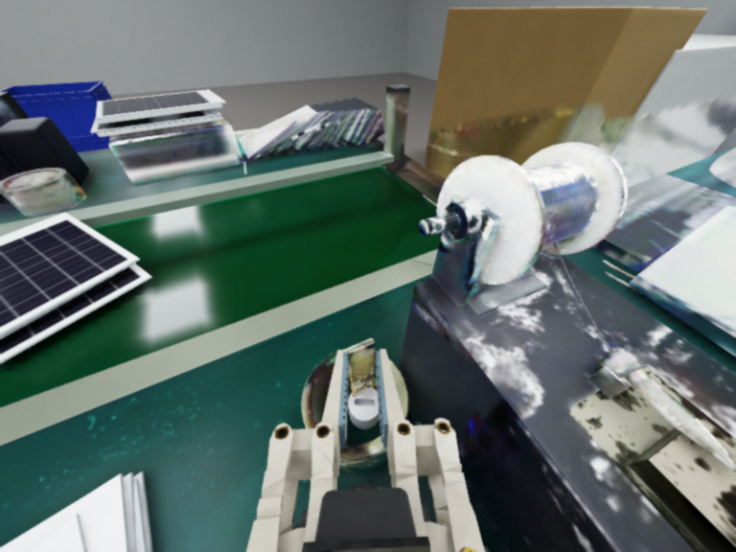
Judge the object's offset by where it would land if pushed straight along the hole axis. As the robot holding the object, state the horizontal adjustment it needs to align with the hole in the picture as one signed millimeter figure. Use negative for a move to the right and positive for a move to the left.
-2 mm
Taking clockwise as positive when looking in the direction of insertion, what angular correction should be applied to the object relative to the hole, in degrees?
27.4°
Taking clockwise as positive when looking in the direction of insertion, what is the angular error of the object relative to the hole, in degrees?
-27.4°
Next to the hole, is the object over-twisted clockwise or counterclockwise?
counterclockwise
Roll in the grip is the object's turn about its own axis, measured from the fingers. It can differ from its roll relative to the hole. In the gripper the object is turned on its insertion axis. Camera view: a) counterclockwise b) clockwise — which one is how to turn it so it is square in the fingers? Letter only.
b
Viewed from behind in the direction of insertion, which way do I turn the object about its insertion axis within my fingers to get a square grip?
Clockwise
